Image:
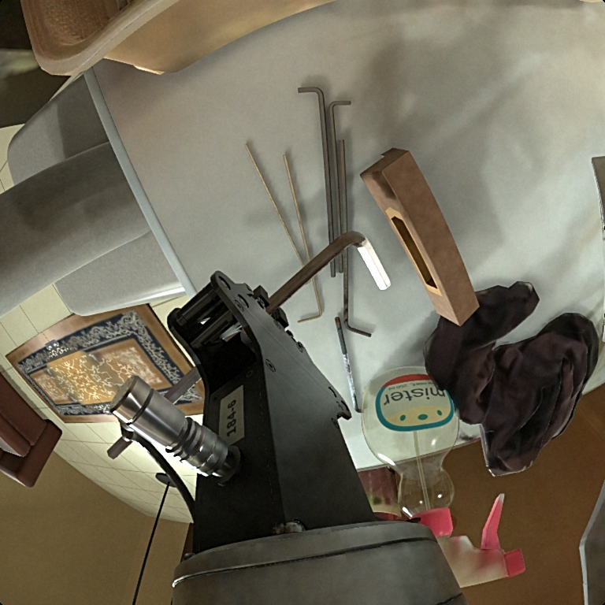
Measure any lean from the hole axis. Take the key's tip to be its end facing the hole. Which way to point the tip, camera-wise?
Toward the camera.
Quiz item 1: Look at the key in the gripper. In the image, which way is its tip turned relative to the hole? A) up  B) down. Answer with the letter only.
A
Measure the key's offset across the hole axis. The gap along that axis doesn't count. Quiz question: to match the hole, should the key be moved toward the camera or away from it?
Toward it
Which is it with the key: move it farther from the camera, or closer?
Move it closer to the camera, 21 mm.
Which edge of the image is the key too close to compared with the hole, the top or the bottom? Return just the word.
top
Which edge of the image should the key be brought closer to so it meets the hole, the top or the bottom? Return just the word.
bottom
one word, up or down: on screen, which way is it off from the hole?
up
